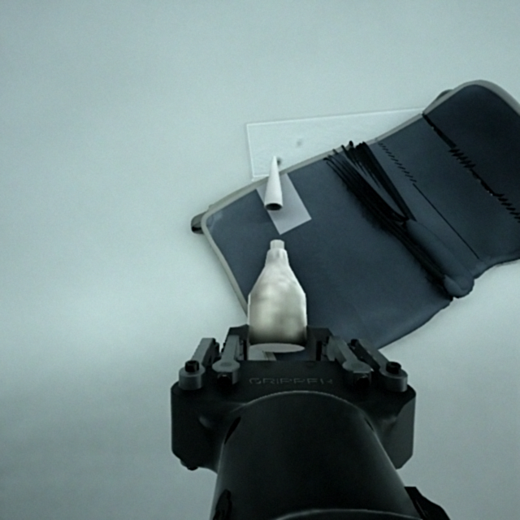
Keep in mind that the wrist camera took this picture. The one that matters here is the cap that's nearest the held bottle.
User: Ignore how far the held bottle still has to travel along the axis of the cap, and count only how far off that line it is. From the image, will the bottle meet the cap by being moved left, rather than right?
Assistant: Yes
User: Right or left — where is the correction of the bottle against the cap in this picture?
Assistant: Left
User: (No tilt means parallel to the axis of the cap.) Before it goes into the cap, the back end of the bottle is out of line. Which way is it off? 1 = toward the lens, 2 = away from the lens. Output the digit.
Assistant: 1
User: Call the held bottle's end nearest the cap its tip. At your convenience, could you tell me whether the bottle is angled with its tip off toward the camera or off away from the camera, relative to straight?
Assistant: Away
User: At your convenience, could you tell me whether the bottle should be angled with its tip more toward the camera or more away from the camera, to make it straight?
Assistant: Toward
